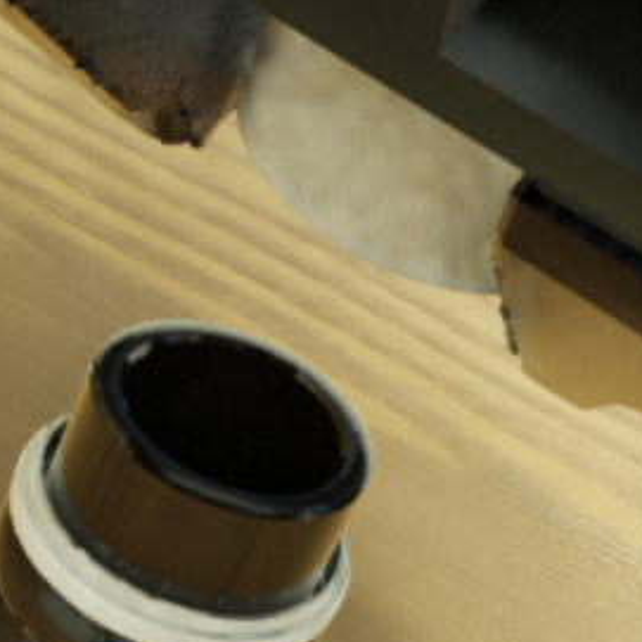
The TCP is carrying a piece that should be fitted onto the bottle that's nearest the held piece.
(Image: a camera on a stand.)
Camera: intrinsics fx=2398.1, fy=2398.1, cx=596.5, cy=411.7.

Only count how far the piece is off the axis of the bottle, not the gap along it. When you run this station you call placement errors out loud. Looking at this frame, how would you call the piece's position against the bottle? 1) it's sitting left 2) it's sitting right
2
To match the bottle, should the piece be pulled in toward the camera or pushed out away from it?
Pushed out
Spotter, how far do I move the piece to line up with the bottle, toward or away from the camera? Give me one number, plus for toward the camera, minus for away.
-1.6 mm
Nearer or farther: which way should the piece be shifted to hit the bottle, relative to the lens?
Farther
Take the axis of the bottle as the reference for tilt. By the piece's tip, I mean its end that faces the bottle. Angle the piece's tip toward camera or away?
toward
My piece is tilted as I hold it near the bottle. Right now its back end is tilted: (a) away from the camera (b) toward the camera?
b
